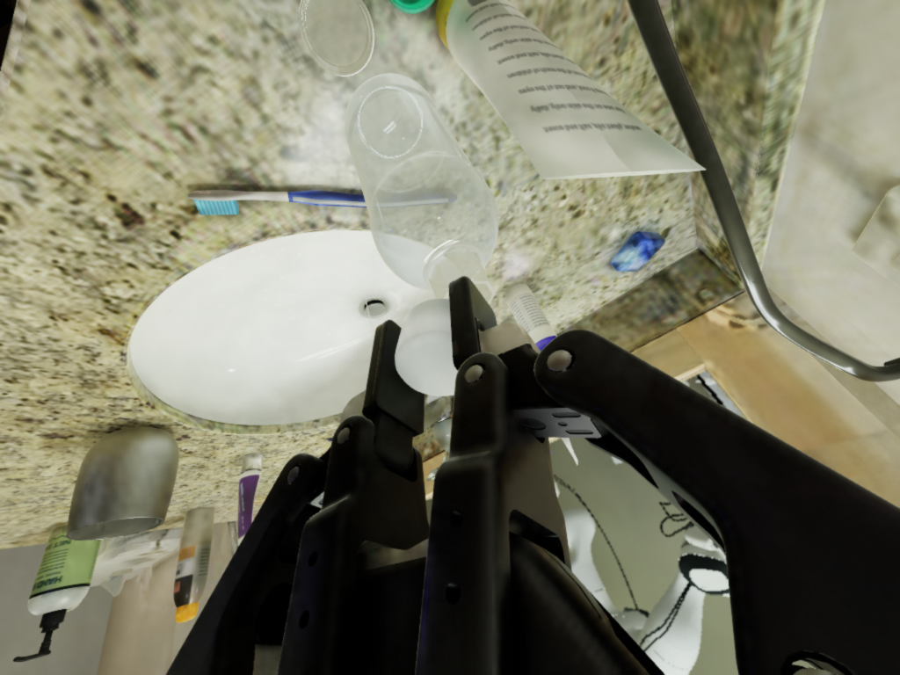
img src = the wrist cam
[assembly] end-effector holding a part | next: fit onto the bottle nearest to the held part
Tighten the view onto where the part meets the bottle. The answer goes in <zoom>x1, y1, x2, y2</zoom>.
<zoom>320, 210, 540, 430</zoom>
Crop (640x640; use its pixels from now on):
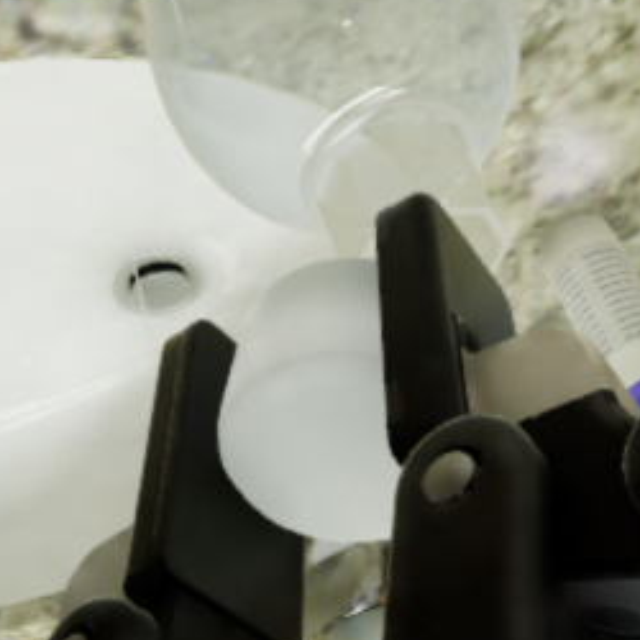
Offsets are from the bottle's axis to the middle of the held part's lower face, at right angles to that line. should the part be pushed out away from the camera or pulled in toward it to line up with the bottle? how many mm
pushed out away from the camera, 7 mm
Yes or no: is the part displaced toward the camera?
Yes
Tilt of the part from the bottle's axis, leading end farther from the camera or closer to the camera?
farther
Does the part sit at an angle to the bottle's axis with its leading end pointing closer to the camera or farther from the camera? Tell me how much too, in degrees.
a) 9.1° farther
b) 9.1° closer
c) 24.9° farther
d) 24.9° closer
c
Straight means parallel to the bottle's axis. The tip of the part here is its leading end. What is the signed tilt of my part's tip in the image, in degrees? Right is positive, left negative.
12.9°
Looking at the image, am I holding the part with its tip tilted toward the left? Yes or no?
No
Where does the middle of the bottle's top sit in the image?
(431,266)
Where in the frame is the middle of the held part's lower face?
(355,358)
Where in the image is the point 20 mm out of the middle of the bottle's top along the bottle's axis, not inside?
(480,382)
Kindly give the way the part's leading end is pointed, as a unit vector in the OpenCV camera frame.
[0.05, -0.59, 0.81]
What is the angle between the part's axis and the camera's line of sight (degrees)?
35.4°
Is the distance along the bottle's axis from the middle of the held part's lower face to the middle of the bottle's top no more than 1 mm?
no
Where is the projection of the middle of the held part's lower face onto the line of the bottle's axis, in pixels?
(466,347)
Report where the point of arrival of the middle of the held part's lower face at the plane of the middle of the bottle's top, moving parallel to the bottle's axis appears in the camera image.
(326,273)
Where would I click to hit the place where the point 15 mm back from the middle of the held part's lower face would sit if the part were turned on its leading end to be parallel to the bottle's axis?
(390,460)
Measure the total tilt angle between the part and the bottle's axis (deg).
27.9°
